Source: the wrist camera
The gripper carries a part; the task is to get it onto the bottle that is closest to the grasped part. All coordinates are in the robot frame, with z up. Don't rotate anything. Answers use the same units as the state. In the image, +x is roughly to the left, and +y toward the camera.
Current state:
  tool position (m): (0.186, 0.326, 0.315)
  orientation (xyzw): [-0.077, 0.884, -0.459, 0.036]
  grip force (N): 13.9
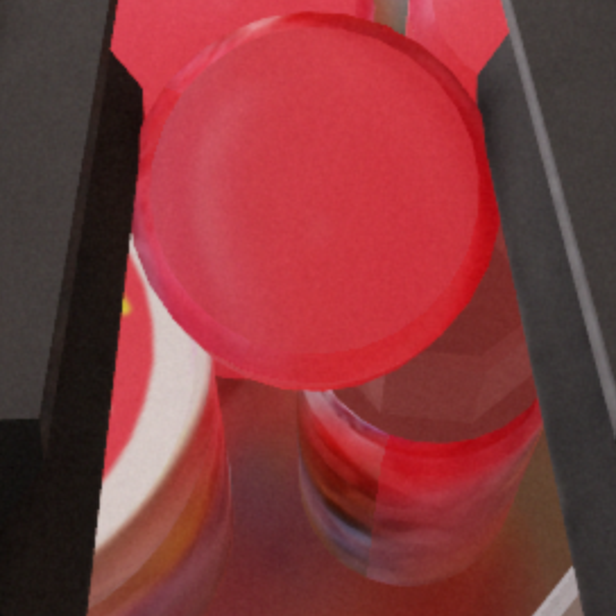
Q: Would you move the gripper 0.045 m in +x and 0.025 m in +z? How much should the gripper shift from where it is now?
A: (0.045, 0.000, 0.025)
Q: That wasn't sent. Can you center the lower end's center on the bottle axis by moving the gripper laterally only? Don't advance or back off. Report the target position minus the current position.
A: (-0.012, -0.004, 0.000)
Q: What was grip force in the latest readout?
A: 13.9 N
